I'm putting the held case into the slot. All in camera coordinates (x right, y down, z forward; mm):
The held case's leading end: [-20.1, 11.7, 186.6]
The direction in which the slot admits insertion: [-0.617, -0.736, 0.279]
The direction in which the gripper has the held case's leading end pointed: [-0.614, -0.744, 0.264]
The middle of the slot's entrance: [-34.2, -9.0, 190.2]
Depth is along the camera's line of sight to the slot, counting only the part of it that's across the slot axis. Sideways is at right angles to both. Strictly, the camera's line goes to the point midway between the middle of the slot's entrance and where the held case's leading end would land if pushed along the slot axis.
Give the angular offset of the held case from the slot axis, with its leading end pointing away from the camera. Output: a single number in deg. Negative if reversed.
-1
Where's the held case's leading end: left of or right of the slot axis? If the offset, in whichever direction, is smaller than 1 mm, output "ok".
left
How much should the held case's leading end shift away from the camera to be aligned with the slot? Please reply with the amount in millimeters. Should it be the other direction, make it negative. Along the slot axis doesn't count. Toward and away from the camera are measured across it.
-3.8
